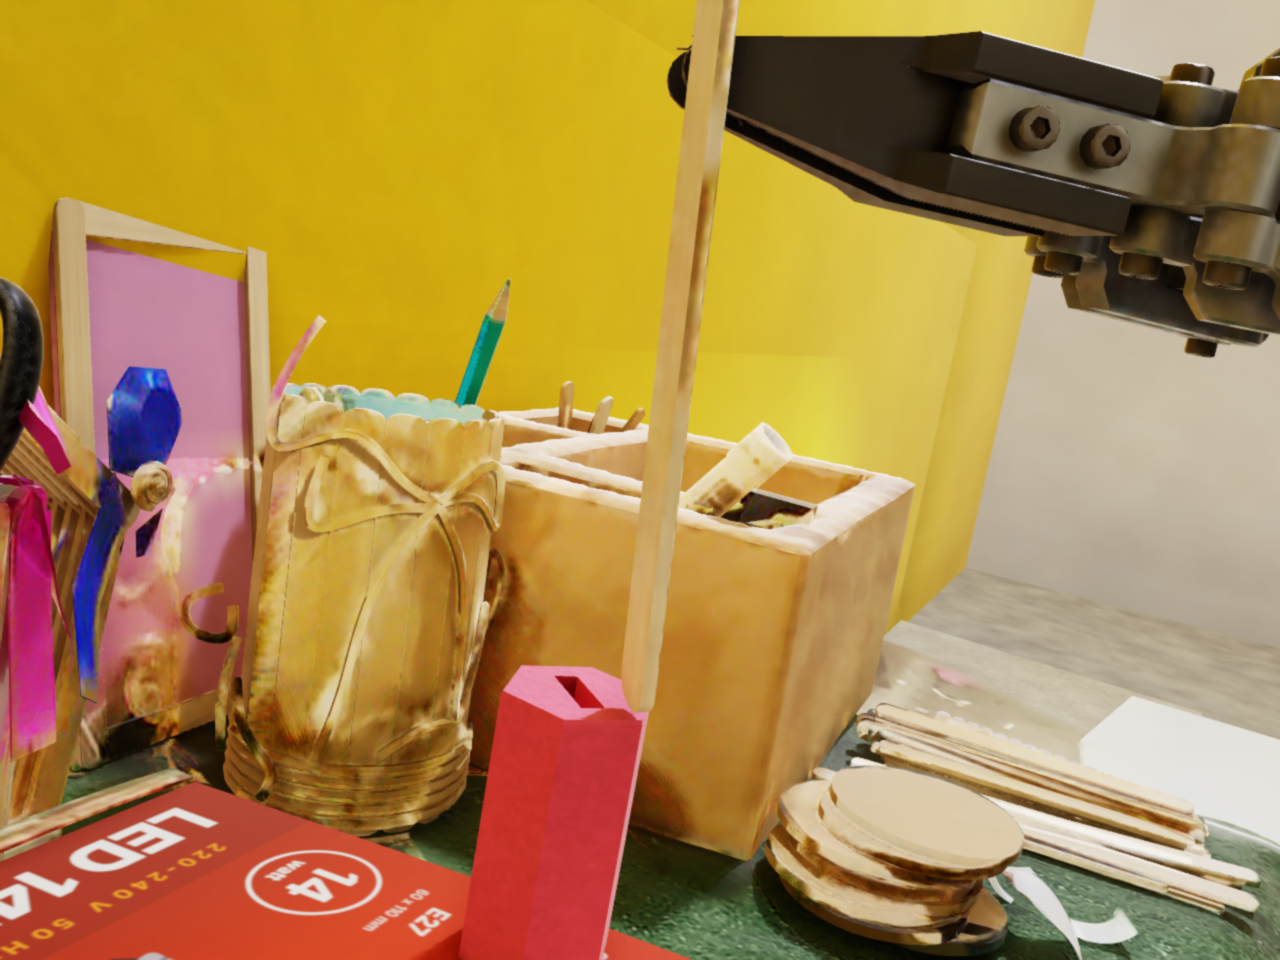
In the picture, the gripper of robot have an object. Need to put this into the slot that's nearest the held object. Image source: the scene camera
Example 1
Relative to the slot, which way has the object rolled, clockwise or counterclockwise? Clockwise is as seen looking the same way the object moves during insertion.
Clockwise

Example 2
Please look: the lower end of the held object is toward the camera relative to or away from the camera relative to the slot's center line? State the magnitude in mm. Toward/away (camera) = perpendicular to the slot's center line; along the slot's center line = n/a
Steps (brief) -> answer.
Leading end at (635, 704), slot at (579, 691)
Gap along the axis ≈ 1.8 mm
Pushed straight in, it lands at (633, 717)
Its miss has a component of 15.5 px toward the camera
Scale that way ≈ 2.64 px/mm
Offset = 15.5 / 2.64 = 5.9 mm
Final answer: 5.9 mm toward

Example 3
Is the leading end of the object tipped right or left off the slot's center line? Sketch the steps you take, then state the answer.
Leading end at (635, 704)
50 mm back along its center line: (678, 335)
If it were straight, that would be at (702, 336)
The difference has a component of 24.3 px left
At about 7.98 px/mm, that's 24.3 / 7.98 = 3.0 mm
Its top leans asin(3.0 / 50) = 3° that way, so its leading end points right
Final answer: Right

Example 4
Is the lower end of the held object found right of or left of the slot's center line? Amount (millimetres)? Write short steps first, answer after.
Leading end at (635, 704), slot at (579, 691)
Gap along the axis ≈ 1.8 mm
Pushed straight in, it lands at (633, 717)
Its miss has a component of 57.8 px right
Scale that way ≈ 7.29 px/mm
Offset = 57.8 / 7.29 = 7.9 mm
Final answer: 7.9 mm right
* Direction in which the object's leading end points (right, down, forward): [-0.11, 0.96, 0.25]
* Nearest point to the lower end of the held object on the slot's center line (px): (581, 679)
